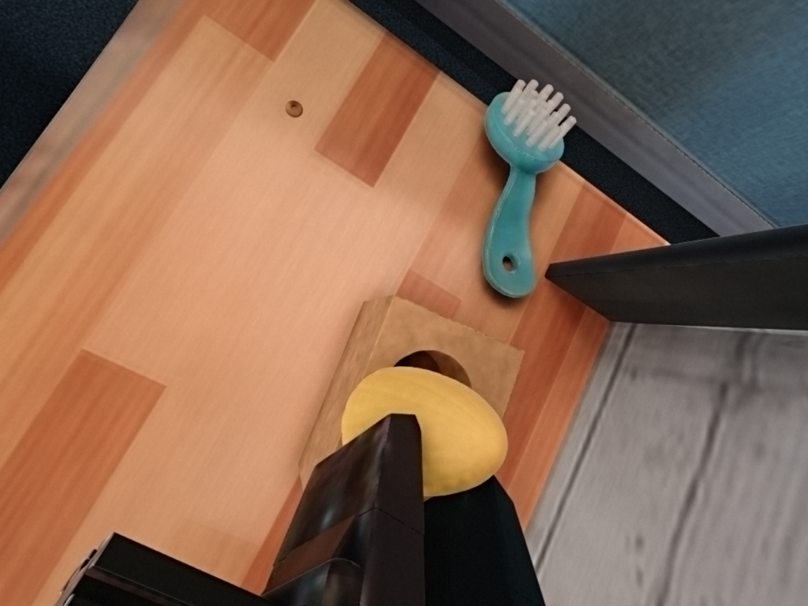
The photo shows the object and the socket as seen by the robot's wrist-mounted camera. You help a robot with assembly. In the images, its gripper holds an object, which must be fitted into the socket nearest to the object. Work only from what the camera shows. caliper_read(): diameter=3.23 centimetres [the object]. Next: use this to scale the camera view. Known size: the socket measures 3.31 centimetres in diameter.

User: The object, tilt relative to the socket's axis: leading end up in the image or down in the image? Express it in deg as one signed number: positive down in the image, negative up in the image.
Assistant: 6.8
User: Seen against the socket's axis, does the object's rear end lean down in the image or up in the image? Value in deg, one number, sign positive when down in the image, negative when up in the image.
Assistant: -6.8
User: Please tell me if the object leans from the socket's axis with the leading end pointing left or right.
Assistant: left
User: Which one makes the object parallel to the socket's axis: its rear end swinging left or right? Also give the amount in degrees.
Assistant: left, 11.5 deg
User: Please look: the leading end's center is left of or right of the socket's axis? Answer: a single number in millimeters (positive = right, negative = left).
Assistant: -16.2
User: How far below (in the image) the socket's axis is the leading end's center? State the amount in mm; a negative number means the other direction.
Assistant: 3.1
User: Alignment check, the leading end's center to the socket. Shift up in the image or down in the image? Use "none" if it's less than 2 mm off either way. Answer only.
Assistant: up
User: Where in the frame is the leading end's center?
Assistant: (395, 425)
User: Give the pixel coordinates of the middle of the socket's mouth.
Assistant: (427, 400)
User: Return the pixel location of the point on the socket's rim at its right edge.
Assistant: (472, 397)
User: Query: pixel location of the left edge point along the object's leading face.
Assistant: (340, 430)
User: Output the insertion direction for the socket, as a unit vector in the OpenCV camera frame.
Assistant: [-0.30, 0.05, 0.95]
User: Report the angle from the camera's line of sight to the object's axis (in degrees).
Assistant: 28.4 deg
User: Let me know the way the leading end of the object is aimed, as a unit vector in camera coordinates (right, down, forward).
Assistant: [-0.49, 0.16, 0.86]
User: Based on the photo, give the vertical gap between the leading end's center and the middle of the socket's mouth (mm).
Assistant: 16.6 mm
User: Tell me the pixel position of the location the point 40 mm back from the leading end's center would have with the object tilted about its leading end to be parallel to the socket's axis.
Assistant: (454, 474)
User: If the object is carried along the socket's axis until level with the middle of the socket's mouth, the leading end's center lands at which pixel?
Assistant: (380, 412)
